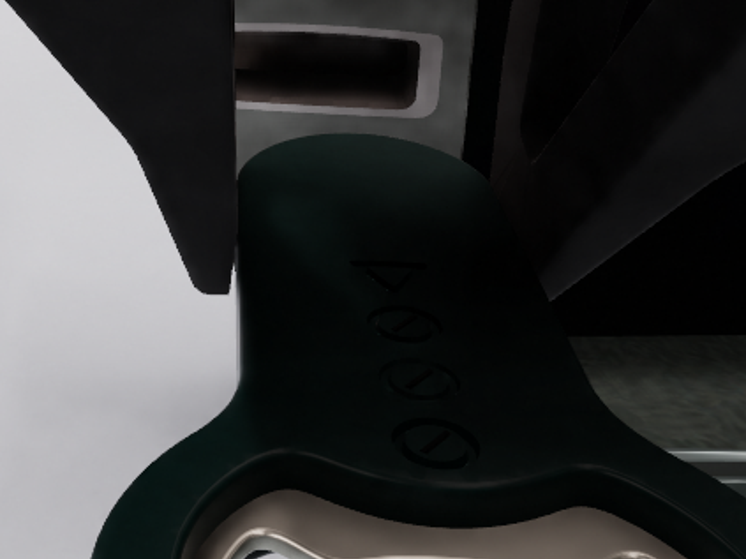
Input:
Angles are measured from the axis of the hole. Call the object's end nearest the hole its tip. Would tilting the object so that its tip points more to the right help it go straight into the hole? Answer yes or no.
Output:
yes
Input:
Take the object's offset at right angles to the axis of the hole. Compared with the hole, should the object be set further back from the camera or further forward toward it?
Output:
Further forward
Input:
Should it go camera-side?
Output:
Yes.
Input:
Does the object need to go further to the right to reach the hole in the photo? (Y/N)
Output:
N
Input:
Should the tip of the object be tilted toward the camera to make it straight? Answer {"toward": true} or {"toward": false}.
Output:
{"toward": false}
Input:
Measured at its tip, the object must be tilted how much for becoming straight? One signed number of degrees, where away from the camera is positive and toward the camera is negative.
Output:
+2°
